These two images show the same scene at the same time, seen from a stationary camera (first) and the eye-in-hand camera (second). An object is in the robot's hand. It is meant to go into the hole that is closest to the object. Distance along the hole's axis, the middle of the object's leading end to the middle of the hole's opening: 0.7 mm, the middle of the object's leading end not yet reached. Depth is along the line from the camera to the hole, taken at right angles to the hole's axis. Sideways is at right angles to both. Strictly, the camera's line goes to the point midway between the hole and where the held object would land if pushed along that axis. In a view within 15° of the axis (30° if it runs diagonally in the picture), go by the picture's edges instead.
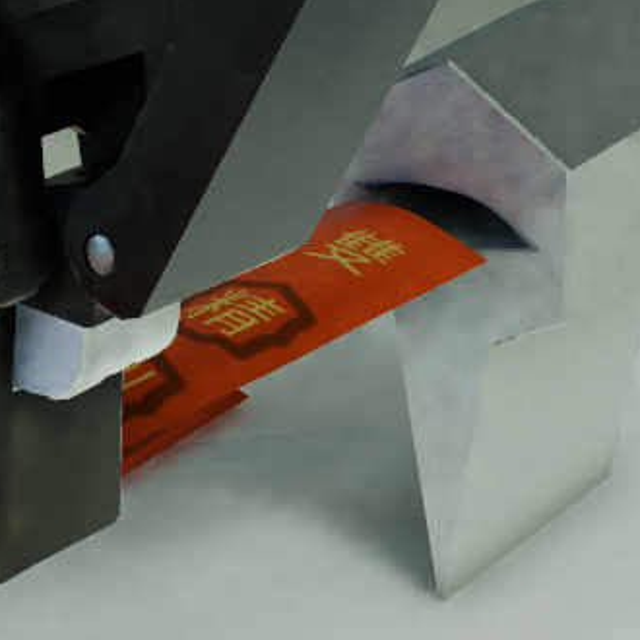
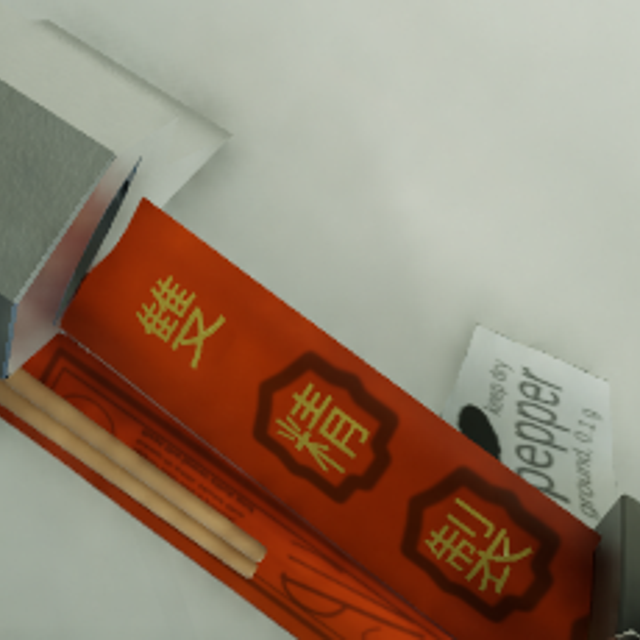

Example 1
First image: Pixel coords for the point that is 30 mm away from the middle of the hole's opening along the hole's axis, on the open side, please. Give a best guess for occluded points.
(320, 287)
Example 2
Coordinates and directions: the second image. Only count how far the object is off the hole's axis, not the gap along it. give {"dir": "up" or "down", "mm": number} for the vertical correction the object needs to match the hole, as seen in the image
{"dir": "up", "mm": 2.1}
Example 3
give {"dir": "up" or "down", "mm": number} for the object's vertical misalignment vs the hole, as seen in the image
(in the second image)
{"dir": "down", "mm": 2.1}
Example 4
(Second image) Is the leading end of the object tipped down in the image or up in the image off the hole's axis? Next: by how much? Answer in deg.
3° up
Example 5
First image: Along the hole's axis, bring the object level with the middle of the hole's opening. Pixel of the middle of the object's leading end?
(419, 226)
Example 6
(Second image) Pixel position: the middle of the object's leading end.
(97, 260)
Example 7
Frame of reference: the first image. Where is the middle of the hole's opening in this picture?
(445, 213)
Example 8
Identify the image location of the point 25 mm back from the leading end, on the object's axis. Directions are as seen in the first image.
(305, 283)
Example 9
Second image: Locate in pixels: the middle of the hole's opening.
(95, 243)
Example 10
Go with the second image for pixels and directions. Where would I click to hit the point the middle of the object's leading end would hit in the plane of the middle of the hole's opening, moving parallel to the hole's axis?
(93, 258)
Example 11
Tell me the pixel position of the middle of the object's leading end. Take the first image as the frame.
(417, 228)
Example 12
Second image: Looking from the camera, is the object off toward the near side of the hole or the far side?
Far side
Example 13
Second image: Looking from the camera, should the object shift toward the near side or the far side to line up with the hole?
Near side
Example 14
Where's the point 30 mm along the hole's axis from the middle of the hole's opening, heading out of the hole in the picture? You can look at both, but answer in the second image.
(260, 353)
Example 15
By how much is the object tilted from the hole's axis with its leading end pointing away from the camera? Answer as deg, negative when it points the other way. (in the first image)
-2
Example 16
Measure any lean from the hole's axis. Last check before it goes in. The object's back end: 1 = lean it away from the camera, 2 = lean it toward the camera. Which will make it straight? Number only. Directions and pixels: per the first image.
2
